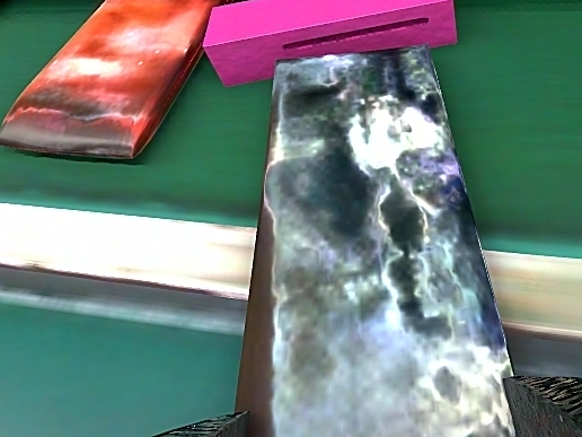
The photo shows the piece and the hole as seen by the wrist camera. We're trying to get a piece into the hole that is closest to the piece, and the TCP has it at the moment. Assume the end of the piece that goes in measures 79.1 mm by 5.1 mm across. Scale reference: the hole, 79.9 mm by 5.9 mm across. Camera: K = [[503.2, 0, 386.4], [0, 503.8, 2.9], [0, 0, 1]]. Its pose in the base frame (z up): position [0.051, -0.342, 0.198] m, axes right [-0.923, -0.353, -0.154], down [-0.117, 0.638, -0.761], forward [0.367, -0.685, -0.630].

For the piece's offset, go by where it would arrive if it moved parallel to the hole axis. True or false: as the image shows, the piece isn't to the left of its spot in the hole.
False

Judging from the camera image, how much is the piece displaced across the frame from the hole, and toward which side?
2 mm toward the left

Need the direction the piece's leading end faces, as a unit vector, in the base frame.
[0.46, -0.89, -0.05]

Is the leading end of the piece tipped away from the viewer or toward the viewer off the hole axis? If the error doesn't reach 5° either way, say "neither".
neither

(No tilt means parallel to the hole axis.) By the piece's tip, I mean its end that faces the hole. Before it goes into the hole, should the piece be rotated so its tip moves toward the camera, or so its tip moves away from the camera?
It should be rotated so its tip moves toward the camera.

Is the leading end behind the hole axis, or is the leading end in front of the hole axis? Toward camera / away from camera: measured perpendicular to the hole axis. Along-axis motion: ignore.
Behind

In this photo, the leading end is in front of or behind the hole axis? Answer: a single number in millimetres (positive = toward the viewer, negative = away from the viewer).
-2

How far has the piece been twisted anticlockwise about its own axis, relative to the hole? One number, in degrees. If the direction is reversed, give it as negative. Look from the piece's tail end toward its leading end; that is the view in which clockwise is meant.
-7

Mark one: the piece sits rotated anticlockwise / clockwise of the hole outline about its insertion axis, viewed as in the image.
clockwise

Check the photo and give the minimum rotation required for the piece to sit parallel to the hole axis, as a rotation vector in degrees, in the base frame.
[-3, -1, 0]

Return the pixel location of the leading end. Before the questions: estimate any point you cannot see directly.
x=352, y=52

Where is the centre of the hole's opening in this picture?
x=355, y=34

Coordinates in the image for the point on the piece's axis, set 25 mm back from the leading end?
x=355, y=87

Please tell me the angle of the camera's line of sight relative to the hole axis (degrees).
42

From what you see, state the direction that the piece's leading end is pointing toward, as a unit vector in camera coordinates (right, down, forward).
[-0.10, -0.58, 0.81]

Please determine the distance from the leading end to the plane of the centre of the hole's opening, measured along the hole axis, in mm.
12

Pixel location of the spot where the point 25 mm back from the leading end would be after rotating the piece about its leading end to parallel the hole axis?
x=355, y=89

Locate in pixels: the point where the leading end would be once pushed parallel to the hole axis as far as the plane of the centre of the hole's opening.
x=351, y=37

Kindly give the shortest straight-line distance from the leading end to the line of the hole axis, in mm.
3
